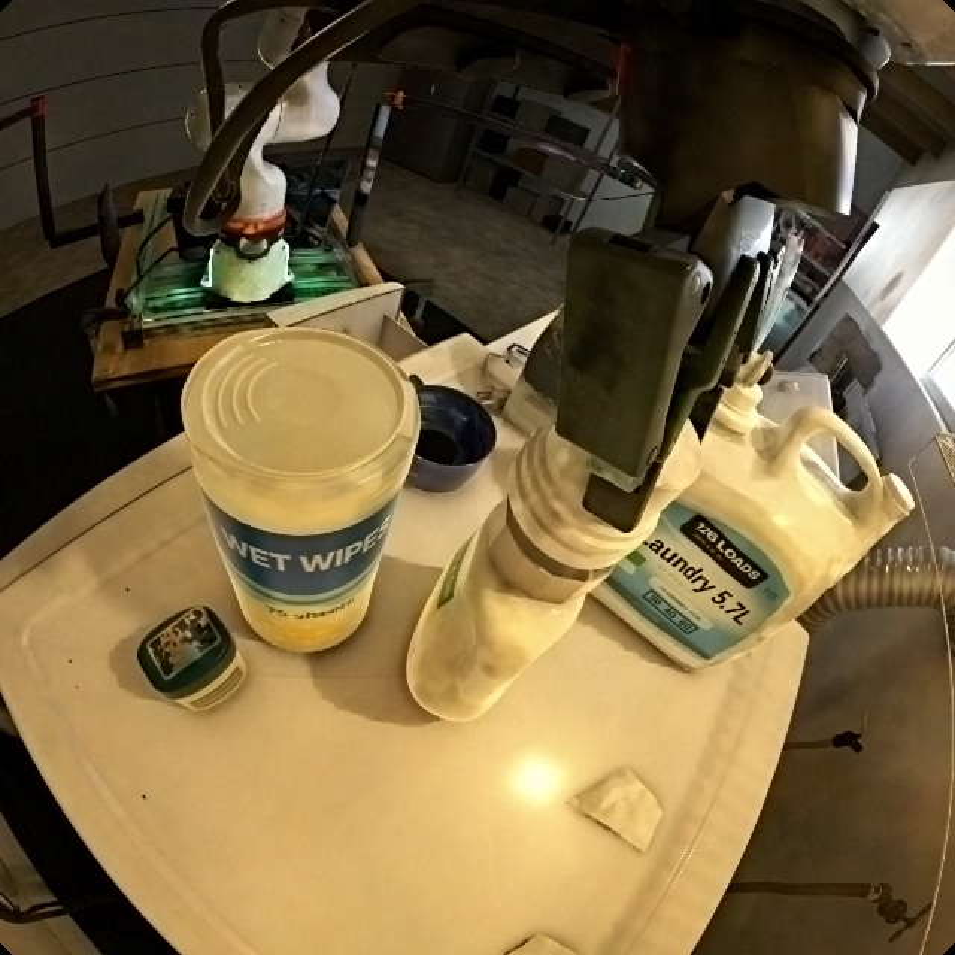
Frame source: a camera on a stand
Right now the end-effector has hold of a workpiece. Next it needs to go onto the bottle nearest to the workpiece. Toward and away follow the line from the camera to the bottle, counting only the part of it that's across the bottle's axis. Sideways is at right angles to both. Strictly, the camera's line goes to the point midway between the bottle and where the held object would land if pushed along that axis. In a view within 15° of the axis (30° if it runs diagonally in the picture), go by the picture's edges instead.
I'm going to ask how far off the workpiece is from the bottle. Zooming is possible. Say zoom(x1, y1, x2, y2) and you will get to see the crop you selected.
zoom(430, 360, 710, 640)
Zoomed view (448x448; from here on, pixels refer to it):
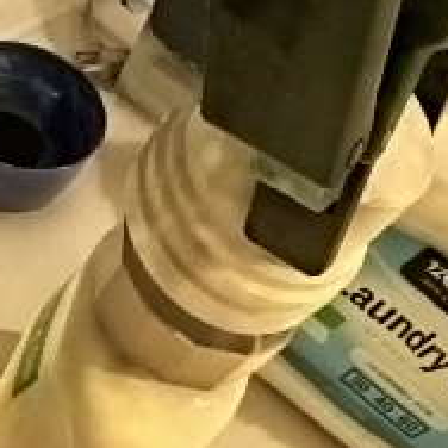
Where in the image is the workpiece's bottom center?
(234, 224)
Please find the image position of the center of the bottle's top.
(219, 262)
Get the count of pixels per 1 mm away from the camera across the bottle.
2.4
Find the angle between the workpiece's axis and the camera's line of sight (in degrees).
42
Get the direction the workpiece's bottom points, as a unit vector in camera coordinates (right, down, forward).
[-0.30, 0.52, 0.80]
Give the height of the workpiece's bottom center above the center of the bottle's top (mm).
6.7
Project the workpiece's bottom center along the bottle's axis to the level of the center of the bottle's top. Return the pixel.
(224, 236)
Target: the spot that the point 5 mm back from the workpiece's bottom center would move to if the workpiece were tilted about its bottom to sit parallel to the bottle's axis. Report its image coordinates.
(241, 215)
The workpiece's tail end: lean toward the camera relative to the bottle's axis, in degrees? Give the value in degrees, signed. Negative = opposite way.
4
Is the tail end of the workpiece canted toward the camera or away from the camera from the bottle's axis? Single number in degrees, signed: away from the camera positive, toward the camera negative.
-4
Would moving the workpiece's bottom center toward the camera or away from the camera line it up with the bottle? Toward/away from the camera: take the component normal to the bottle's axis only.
toward
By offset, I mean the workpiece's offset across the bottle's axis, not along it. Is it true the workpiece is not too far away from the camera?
No
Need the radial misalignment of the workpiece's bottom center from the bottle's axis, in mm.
10.8
